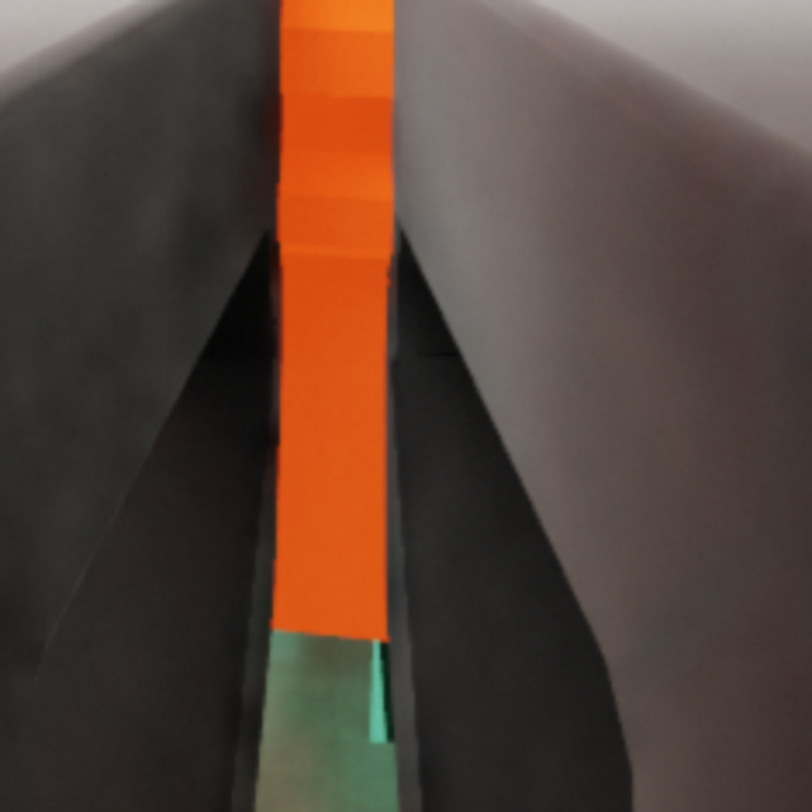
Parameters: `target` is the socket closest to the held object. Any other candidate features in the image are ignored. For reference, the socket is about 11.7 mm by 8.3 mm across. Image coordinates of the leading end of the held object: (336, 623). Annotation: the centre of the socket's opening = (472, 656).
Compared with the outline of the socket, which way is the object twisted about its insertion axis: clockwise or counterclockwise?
It's twisted clockwise.
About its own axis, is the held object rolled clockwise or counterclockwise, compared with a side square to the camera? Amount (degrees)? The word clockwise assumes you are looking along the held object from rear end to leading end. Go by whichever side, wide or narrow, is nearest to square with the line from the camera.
7° clockwise
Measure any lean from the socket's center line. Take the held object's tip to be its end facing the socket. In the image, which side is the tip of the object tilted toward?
Left
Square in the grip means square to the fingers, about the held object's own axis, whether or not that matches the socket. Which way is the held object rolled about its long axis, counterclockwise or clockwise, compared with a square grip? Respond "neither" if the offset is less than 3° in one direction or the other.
clockwise
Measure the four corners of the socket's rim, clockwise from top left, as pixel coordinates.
(375, 581), (566, 577), (582, 740), (370, 742)
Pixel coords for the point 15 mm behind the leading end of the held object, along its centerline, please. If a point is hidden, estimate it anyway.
(340, 307)
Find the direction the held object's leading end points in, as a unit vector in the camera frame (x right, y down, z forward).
[0.04, 0.90, 0.43]
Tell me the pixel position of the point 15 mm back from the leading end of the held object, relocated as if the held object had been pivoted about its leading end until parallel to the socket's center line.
(311, 306)
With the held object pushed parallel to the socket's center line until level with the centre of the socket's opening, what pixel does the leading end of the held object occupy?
(339, 661)
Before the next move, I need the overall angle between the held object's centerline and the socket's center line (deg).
4
